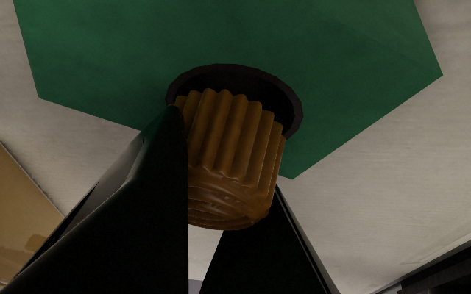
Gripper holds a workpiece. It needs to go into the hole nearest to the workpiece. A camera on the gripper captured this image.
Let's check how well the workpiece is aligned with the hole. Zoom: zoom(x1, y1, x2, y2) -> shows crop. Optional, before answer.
zoom(80, 24, 350, 294)
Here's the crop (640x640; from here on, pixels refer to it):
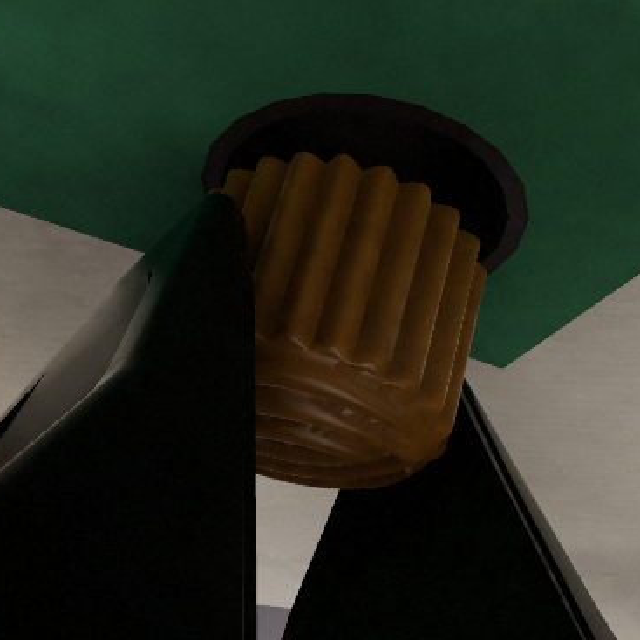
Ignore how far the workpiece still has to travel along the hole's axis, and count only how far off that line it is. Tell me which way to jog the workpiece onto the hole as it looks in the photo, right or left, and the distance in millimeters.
Right, 1.5 millimeters
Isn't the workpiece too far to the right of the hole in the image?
No
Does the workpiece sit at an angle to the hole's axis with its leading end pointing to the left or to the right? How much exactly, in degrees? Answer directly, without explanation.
5 degrees right
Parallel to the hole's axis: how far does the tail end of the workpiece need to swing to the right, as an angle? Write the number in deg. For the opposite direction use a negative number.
5
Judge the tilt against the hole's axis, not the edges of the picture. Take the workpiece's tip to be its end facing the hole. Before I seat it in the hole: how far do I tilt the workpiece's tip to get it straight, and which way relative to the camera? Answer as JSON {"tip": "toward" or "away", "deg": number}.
{"tip": "toward", "deg": 6}
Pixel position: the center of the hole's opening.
(362, 214)
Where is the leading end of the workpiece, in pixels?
(340, 258)
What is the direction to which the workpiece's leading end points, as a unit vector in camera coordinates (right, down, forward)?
[0.19, -0.75, 0.64]
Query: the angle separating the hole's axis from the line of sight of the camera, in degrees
50
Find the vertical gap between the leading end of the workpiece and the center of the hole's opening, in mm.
5.9
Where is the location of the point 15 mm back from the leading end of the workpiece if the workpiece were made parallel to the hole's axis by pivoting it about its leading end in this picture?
(317, 387)
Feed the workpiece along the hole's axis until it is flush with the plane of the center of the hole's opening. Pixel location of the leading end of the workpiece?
(348, 214)
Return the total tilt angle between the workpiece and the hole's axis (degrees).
8
